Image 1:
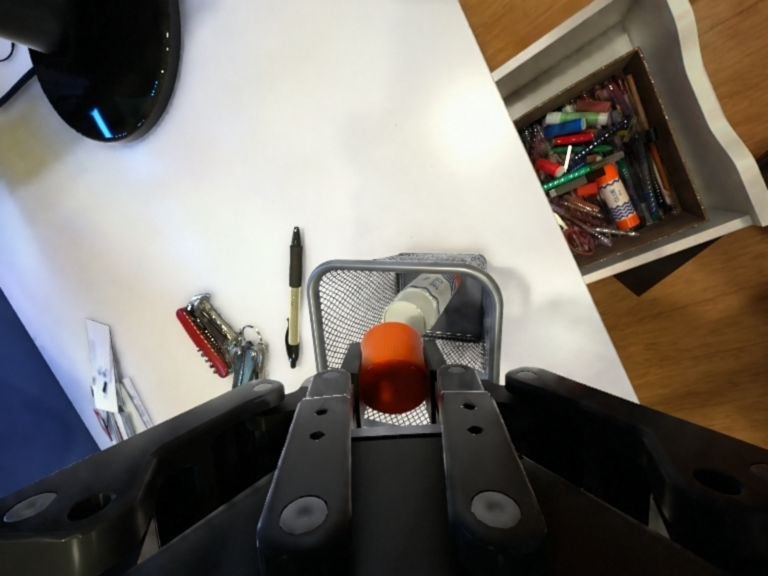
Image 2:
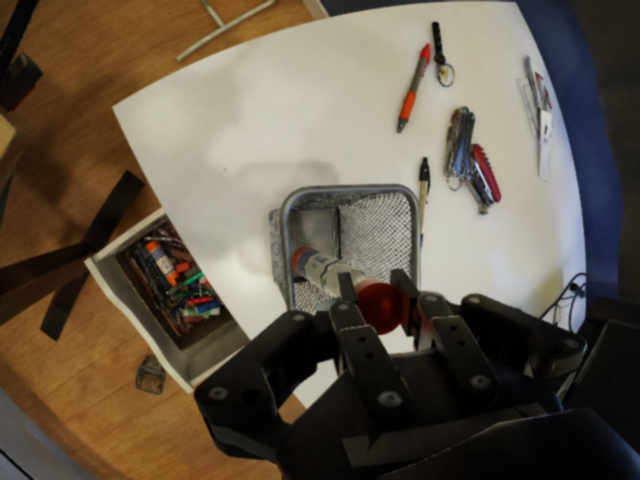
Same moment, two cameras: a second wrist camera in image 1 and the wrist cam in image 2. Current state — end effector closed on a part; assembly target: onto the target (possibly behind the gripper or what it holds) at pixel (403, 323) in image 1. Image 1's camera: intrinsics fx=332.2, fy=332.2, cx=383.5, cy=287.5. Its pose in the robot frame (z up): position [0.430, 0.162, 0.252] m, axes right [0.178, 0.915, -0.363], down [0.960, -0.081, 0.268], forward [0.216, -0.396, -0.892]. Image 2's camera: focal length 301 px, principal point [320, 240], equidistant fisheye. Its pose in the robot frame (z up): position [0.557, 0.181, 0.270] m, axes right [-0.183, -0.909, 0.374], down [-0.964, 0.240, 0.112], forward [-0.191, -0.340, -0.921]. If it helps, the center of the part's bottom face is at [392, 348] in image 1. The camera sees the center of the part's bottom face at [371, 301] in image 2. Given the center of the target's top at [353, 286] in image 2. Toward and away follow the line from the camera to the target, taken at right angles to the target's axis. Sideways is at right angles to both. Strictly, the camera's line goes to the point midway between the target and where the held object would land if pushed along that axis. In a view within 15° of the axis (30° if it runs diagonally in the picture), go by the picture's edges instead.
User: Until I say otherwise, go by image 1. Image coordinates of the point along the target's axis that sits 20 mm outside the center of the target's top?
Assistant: [389, 339]
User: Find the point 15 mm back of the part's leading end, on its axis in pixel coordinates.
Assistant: [393, 372]
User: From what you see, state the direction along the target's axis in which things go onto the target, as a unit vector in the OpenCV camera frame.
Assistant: [0.36, -0.27, 0.89]
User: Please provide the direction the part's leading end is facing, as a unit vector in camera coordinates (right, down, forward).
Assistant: [0.00, -0.44, 0.90]
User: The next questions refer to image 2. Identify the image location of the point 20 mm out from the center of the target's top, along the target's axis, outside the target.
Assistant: [369, 295]
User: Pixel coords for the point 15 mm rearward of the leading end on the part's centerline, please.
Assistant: [376, 306]
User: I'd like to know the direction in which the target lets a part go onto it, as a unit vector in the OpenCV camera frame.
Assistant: [-0.37, -0.11, 0.92]
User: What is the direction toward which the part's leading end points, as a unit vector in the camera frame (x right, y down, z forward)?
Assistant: [-0.01, 0.04, 1.00]
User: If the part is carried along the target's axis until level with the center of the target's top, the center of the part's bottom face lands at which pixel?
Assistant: [347, 288]
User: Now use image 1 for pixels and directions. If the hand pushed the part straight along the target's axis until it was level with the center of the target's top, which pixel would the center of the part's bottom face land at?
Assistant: [412, 323]
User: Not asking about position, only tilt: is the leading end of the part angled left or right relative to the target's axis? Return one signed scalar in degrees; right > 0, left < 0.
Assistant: -21
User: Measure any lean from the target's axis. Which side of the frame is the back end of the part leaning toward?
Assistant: Right
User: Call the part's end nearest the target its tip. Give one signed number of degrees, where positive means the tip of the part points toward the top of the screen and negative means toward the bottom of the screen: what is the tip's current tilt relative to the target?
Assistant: 10
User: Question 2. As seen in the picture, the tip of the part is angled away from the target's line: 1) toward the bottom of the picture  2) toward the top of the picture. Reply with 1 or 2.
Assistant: 2
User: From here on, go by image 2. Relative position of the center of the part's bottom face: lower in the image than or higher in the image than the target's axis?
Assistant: lower
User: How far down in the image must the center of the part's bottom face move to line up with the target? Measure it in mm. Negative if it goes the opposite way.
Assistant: -3.0
